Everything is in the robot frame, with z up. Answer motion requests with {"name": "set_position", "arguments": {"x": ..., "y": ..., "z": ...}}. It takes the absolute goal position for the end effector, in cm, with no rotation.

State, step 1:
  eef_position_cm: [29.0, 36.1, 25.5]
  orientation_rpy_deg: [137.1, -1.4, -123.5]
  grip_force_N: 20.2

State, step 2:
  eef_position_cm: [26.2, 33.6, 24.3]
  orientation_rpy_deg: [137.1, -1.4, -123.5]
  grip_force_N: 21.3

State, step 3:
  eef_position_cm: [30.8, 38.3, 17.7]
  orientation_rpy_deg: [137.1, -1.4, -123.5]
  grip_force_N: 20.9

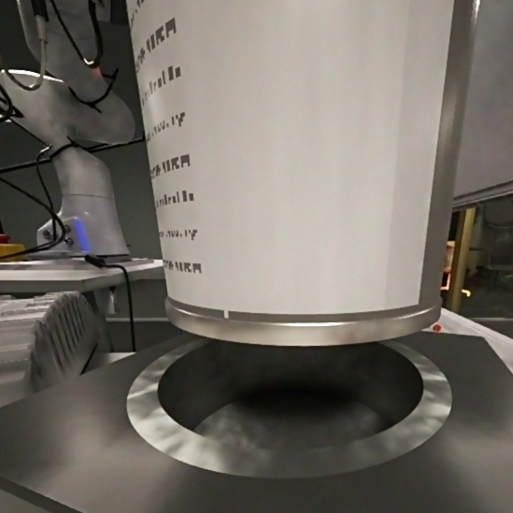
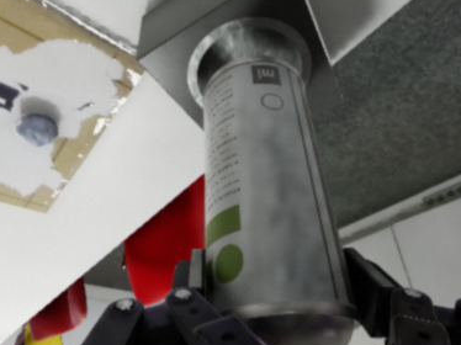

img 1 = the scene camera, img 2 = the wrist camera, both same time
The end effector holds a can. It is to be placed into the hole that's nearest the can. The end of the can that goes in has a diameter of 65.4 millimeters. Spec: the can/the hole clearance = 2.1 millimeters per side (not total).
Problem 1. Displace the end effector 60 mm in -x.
{"name": "set_position", "arguments": {"x": 24.8, "y": 38.3, "z": 17.7}}

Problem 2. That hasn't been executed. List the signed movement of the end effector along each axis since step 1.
[1.8, 2.2, -7.8]
